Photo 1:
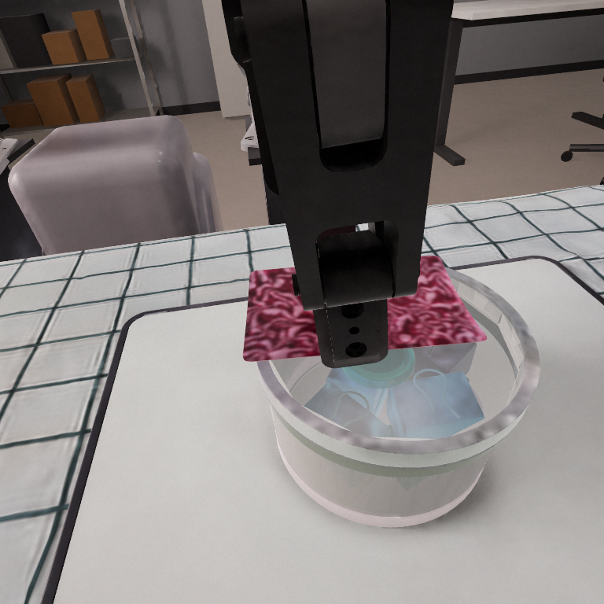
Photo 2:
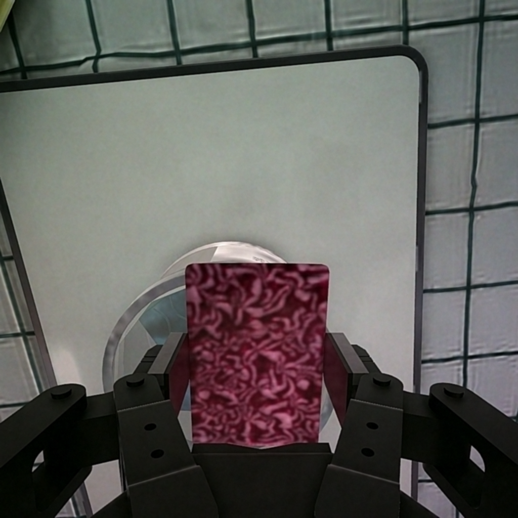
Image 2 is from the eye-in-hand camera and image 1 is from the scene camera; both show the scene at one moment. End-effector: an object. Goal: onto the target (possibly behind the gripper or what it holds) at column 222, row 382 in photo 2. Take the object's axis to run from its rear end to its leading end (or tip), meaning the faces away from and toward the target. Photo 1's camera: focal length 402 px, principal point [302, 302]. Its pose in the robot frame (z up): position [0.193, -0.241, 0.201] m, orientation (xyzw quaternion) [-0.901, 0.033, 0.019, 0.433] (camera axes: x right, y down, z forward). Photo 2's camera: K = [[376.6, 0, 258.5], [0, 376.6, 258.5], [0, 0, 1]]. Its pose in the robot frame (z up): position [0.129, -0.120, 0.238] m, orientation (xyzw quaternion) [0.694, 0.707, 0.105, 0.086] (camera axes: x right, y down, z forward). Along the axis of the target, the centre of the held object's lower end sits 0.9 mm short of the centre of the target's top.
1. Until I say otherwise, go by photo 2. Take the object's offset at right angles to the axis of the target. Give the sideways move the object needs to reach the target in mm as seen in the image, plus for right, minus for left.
-14 mm

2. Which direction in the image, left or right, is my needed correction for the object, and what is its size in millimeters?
Left, 14 mm

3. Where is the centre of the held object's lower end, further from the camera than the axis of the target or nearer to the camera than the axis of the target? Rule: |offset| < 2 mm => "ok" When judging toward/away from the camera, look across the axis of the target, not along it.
Nearer

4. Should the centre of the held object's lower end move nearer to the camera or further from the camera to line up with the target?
Further
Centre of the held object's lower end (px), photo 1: [354, 307]
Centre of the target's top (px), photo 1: [388, 330]
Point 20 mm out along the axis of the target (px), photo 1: [392, 288]
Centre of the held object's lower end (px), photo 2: [255, 360]
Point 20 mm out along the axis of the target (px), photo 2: [218, 413]
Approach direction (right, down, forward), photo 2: [-0.02, -0.27, 0.96]
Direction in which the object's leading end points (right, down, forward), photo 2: [-0.02, -0.28, 0.96]
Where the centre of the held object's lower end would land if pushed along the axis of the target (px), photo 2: [255, 359]
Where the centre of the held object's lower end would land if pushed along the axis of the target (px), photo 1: [353, 309]

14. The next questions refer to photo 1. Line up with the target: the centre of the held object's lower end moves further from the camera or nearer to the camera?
Nearer

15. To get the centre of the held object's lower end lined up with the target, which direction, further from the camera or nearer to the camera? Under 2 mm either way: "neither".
Nearer

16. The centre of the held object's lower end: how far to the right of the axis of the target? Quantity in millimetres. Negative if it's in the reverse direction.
-14

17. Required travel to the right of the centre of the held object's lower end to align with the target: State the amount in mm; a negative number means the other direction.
14
